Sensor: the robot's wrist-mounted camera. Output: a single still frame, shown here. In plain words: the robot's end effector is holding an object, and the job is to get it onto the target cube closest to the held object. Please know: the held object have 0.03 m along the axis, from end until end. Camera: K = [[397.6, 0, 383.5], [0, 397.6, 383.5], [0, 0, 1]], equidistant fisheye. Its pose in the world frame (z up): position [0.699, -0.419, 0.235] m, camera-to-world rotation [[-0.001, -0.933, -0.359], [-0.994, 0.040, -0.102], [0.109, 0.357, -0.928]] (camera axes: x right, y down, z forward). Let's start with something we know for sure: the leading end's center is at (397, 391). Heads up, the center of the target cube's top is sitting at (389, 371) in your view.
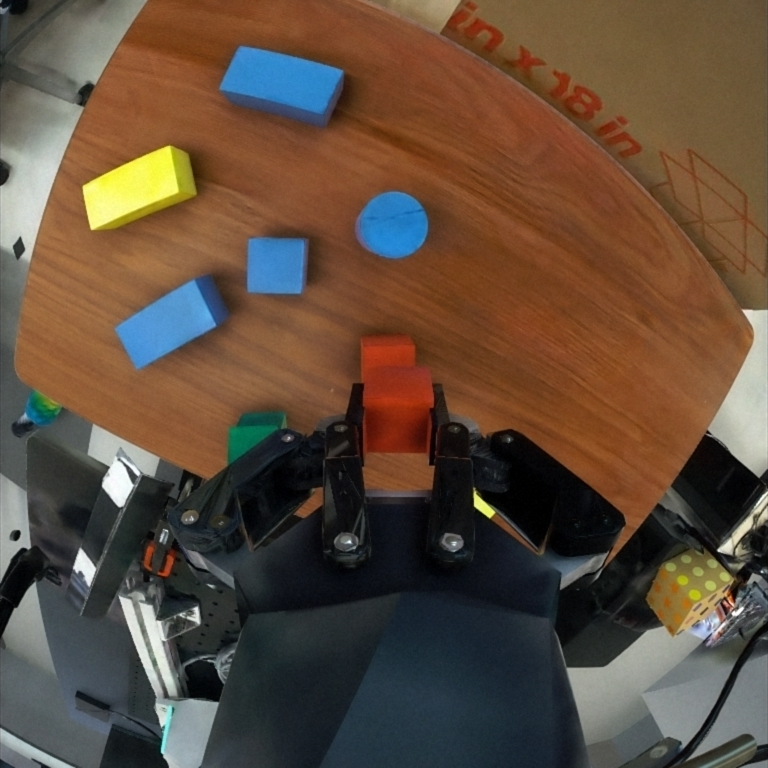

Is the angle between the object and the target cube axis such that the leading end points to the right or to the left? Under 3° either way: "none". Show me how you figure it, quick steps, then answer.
Leading end at (397, 391)
30 mm back along its center line: (397, 428)
If it were straight, that would be at (407, 418)
The difference has a component of 12.5 px to the left
At about 2.39 px/mm, that's 12.5 / 2.39 = 5.2 mm
Its rear end leans asin(5.2 / 30) = 10° that way, so its leading end points to the right
Final answer: right
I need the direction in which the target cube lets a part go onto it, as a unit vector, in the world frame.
[0.00, 0.00, -1.00]
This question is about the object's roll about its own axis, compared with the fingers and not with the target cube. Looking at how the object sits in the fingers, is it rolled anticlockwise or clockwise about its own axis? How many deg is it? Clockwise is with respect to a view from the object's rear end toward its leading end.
clockwise, 1°
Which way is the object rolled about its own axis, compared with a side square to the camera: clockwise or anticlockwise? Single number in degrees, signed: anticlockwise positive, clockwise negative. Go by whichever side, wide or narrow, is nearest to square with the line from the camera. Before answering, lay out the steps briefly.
Across its leading end, its midline runs from (367, 391) to (427, 392)
Square to the camera, that would run from (367, 392) to (427, 391)
So it's rolled about 2° clockwise
Final answer: -2
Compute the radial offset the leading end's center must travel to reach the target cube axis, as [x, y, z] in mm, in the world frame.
[0.7, 0.3, 0.0]
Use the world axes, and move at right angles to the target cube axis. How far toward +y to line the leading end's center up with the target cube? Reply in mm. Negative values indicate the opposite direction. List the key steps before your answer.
Move to the right ≈ 0.0 mm, along [0.33, -0.94, 0.00]
Move away from the viewer ≈ -0.7 mm, along [-0.94, -0.33, 0.00]
y: 0.0 × -0.94 + -0.7 × -0.33 = 0.2 mm
Final answer: 0.2
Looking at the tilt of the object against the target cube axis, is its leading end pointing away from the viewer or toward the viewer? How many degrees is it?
toward, 6°
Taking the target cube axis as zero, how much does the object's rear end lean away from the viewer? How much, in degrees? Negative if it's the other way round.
6
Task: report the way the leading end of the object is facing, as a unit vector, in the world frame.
[0.15, -0.13, -0.98]
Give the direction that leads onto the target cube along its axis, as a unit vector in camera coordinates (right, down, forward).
[-0.11, -0.36, 0.93]
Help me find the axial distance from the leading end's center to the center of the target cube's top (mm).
28.1 mm
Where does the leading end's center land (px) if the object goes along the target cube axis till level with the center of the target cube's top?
(390, 372)
